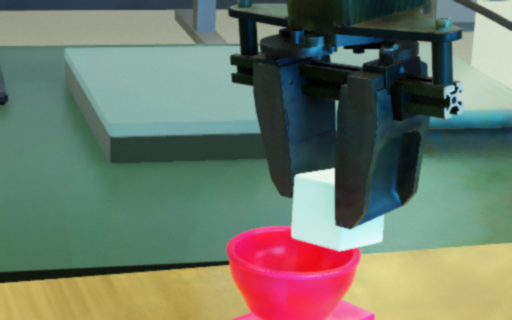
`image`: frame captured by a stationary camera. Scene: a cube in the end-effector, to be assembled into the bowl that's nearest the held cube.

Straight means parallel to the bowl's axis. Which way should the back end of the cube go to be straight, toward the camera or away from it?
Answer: Toward the camera, by 7°.
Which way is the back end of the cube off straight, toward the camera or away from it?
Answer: Away from the camera, by 7°.
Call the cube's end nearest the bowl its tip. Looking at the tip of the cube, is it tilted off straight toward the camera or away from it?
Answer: Toward
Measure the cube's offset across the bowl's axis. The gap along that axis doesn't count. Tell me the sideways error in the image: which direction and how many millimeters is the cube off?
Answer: Right, 14.8 mm
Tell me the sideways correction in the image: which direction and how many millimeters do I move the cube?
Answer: Left, 14.8 mm
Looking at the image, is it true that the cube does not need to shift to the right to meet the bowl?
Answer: Yes
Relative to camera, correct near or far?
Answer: Near
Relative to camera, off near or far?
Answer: Far
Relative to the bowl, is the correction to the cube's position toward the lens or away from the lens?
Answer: Toward the lens
